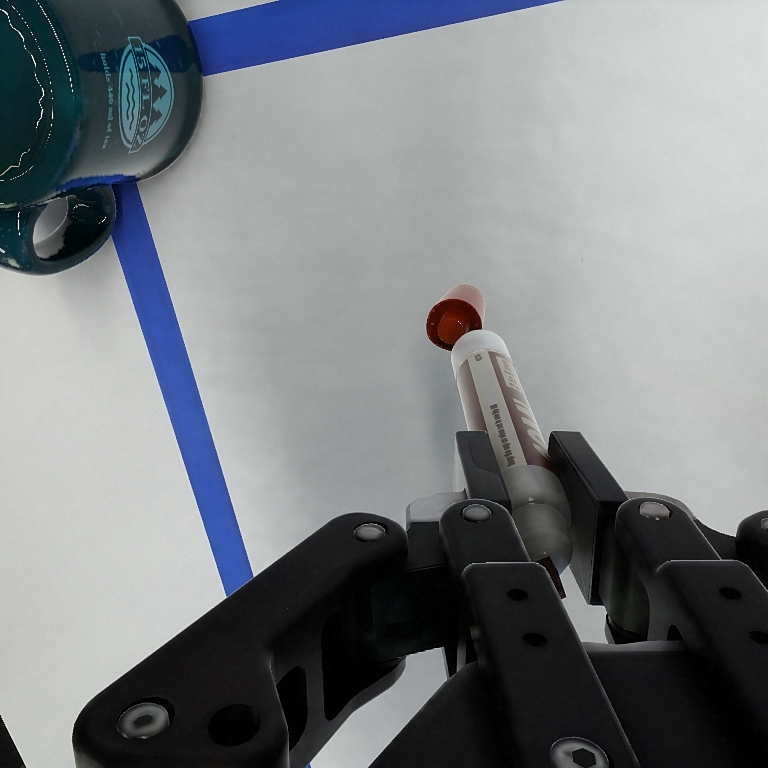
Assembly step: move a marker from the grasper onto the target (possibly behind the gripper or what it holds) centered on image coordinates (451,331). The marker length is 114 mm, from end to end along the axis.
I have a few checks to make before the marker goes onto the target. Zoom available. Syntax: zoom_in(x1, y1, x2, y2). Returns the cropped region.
zoom_in(420, 280, 550, 410)
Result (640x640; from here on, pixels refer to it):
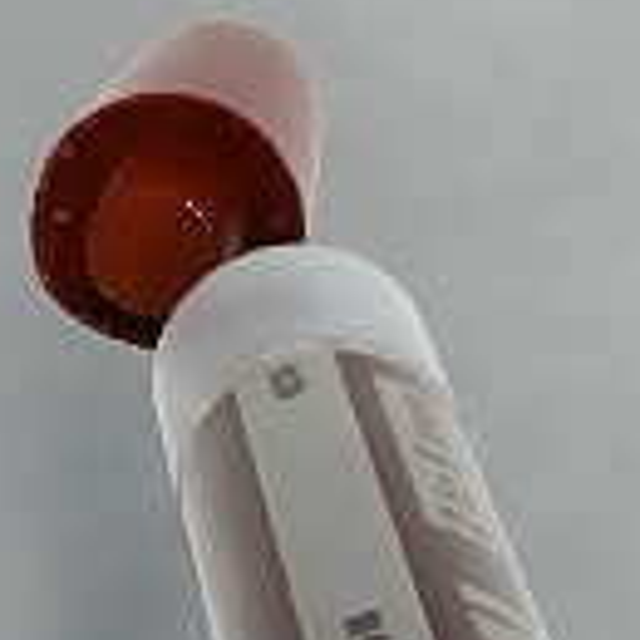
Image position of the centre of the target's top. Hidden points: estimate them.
(154,253)
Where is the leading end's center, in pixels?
(290,371)
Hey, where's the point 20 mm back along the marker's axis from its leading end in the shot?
(332,501)
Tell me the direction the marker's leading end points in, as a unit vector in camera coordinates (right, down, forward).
[-0.01, -0.42, 0.91]
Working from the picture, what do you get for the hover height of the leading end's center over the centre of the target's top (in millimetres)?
3
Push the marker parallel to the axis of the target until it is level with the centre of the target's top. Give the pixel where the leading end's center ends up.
(297,352)
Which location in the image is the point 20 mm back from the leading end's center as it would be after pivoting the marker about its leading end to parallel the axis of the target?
(245,495)
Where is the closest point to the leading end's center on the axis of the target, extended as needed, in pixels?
(145,271)
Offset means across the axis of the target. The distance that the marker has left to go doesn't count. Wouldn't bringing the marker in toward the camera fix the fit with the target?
Yes
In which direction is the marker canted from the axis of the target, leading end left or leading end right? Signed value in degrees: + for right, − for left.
-14
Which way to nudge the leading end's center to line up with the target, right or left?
Left
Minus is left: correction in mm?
-11 mm
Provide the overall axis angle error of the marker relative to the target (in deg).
15
